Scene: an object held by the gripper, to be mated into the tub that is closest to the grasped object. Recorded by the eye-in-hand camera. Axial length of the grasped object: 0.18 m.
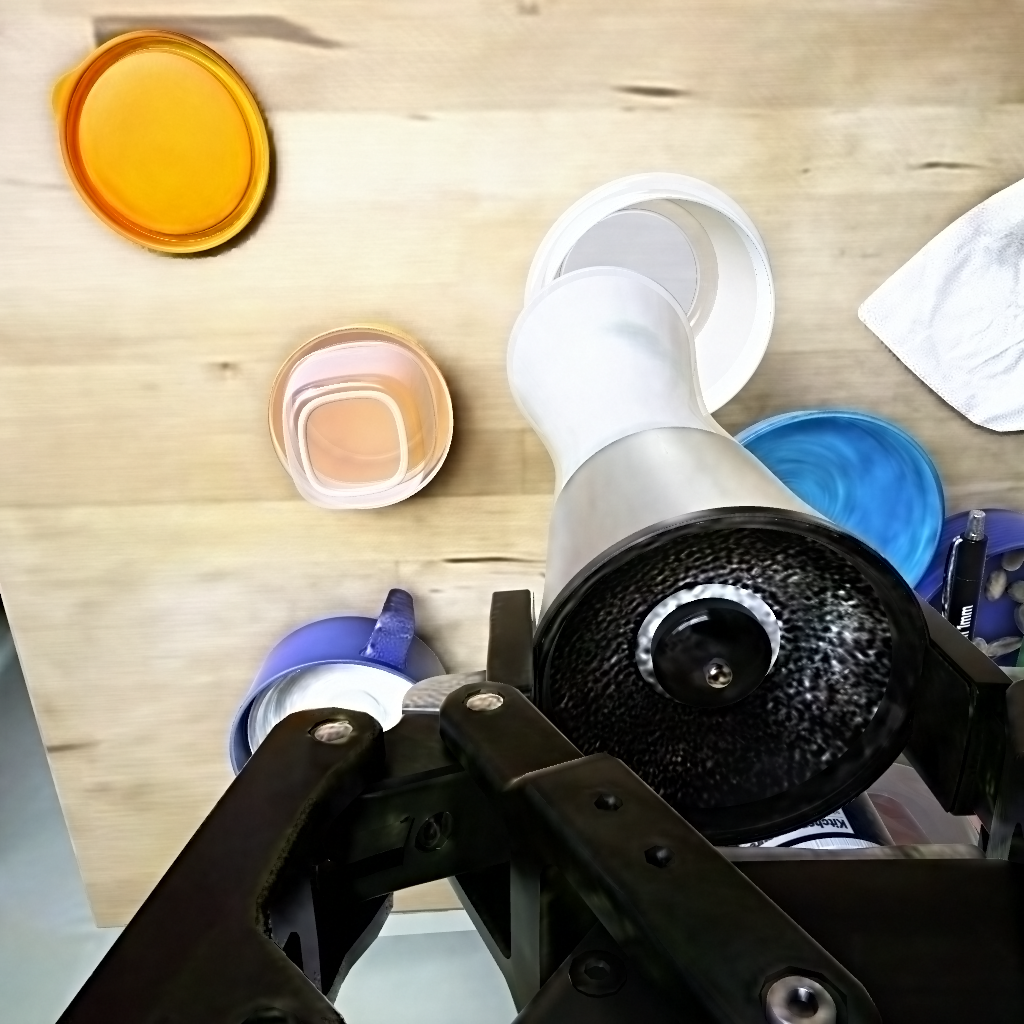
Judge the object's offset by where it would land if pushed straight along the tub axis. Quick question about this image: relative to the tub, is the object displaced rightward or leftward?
It's displaced leftward.

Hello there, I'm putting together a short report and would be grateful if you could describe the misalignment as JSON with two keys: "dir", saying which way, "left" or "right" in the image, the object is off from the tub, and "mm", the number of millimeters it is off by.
{"dir": "left", "mm": 26}

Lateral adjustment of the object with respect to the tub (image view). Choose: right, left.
Right

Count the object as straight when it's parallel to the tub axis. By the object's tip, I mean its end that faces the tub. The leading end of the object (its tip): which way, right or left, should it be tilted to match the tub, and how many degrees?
Left, 2°

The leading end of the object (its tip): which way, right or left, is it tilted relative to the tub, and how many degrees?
Right, 2°

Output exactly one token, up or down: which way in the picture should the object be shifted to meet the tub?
up
